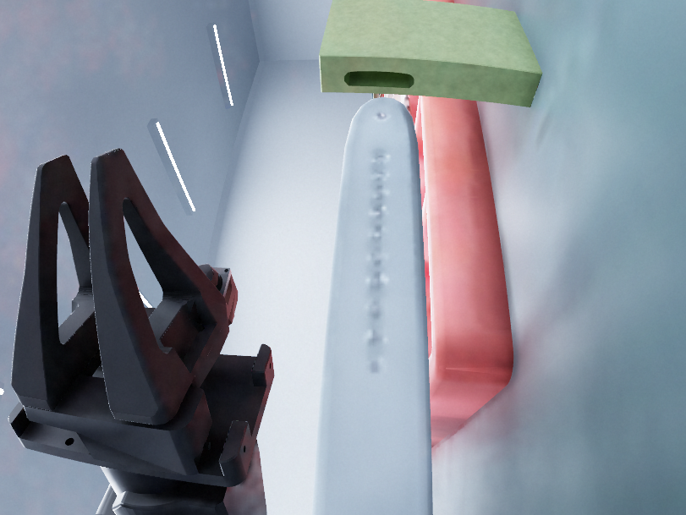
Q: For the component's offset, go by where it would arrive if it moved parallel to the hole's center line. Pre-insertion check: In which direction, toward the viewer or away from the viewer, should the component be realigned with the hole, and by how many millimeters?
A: Away from the viewer, 3.9 mm

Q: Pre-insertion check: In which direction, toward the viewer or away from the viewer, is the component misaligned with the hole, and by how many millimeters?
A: Toward the viewer, 3.9 mm

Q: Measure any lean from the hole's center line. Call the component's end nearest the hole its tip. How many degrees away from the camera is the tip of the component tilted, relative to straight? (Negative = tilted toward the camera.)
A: 4°

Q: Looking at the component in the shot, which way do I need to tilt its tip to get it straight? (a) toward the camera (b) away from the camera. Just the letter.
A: a

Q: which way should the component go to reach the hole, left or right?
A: left

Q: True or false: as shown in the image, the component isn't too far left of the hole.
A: True

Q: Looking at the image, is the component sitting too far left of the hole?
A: No
